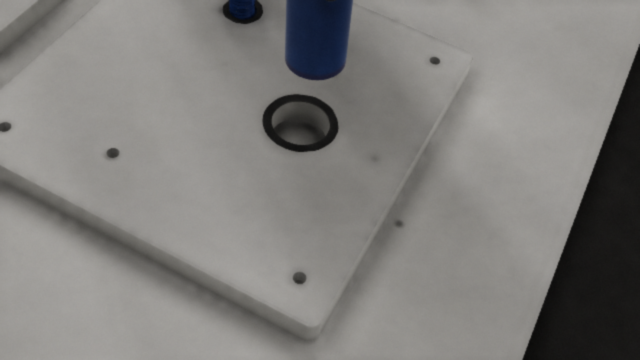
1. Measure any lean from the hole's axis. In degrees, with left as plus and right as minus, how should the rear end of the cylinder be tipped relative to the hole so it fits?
-4°

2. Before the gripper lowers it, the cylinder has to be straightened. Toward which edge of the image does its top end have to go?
Right

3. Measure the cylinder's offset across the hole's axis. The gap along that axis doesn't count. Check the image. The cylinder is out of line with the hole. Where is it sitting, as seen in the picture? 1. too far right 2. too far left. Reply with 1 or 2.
1

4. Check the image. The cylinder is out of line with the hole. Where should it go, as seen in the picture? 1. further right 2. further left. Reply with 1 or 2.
2
